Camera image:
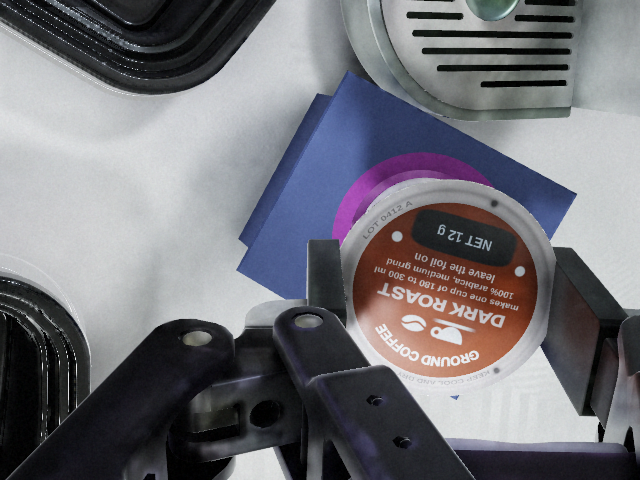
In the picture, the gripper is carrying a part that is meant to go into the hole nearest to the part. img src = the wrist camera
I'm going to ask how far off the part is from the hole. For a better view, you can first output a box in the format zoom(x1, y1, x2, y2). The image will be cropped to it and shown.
zoom(240, 70, 530, 360)
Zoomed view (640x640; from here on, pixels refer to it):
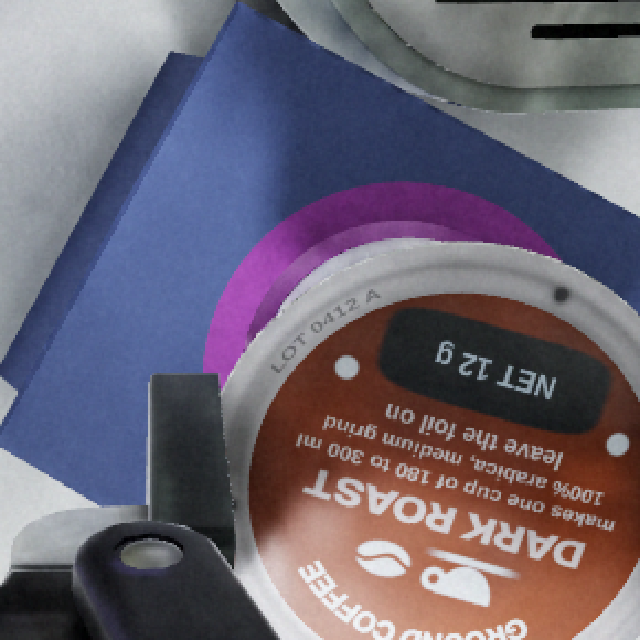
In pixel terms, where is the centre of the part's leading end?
(402, 379)
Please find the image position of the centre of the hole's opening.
(399, 379)
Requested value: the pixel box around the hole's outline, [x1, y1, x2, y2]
[240, 220, 561, 538]
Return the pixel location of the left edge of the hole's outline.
(240, 379)
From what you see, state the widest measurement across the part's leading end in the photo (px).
293
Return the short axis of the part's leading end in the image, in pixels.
278
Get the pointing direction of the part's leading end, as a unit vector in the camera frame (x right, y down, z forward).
[0.03, -0.25, 0.97]
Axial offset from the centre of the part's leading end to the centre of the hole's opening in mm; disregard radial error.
Unclear from nearly end-on: roughly 0 to 21 mm. A side view would settle it.
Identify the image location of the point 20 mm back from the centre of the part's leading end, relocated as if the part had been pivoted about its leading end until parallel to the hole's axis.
(403, 379)
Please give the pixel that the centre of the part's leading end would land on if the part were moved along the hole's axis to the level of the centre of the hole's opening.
(402, 379)
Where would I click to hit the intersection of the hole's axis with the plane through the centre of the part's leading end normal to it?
(399, 379)
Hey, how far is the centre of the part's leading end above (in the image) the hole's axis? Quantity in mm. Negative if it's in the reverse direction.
0
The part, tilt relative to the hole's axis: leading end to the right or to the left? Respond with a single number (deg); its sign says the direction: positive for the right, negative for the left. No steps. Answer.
-6
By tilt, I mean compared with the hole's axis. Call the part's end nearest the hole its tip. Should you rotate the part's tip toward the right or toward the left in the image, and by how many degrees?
Toward the right, 6°
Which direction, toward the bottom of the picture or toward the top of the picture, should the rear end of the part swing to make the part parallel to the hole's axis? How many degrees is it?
15° up
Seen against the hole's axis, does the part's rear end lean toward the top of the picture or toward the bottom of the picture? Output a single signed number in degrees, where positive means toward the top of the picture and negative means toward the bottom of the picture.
-15
